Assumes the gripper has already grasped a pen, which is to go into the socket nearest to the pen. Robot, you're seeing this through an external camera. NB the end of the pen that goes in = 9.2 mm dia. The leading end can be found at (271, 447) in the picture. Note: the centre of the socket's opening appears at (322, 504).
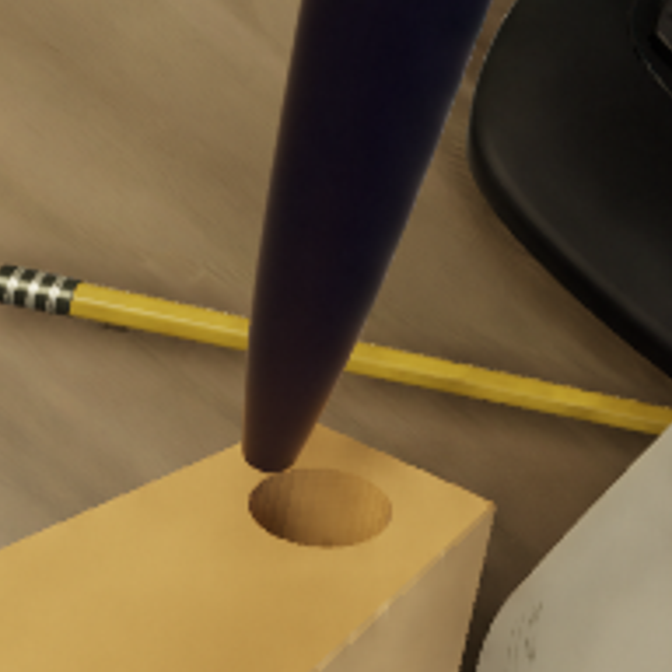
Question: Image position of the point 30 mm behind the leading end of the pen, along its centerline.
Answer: (341, 194)

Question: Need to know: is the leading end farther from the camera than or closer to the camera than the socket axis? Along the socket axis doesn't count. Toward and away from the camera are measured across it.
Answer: closer

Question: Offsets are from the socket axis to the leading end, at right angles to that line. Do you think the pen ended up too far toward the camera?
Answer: Yes

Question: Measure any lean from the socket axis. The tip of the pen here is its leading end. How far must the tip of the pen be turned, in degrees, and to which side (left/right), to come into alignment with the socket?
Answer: 4 degrees, right

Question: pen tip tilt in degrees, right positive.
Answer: -4

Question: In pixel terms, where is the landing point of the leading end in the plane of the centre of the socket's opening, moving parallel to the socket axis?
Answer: (258, 523)

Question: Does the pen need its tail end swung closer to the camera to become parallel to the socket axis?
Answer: no

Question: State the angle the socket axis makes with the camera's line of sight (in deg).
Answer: 59°

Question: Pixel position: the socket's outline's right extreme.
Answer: (392, 511)

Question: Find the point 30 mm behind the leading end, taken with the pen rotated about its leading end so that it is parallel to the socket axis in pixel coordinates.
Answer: (332, 117)

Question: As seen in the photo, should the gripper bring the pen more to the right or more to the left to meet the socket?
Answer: It should bring it more to the right.

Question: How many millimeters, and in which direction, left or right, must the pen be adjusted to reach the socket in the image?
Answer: 5 mm, right
